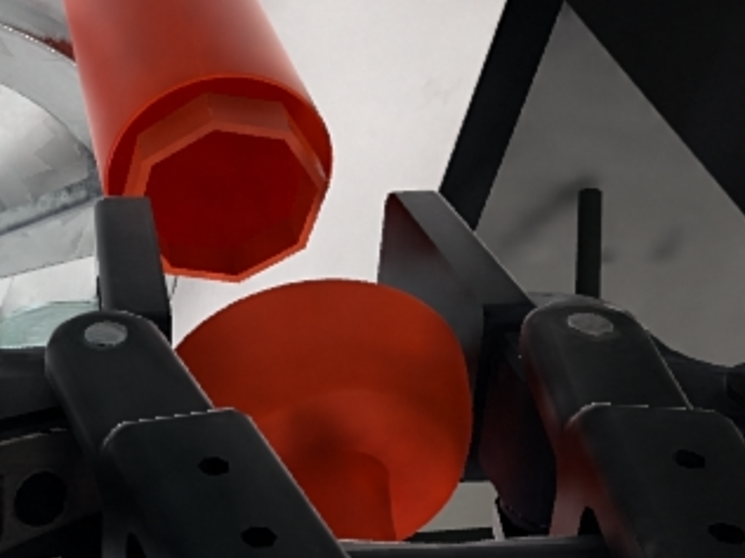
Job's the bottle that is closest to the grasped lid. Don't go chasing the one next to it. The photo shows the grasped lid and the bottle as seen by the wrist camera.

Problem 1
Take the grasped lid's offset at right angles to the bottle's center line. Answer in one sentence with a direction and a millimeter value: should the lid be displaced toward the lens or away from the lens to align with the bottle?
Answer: It should be displaced 4.8 mm away from the lens.

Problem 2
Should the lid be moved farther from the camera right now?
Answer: Yes

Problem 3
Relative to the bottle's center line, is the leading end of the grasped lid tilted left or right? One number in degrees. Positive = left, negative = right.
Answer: 0

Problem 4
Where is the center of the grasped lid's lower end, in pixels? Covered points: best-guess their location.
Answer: (306, 396)

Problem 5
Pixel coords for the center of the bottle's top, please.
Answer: (226, 206)

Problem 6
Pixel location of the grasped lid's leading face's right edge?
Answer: (463, 360)

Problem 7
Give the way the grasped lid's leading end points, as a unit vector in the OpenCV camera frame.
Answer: [-0.03, -0.60, 0.80]

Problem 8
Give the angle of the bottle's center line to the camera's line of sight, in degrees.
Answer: 37°

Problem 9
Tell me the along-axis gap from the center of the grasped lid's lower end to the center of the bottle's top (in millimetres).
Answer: 45.1 mm

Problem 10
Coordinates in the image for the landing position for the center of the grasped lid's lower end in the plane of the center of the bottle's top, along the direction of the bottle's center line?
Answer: (243, 173)
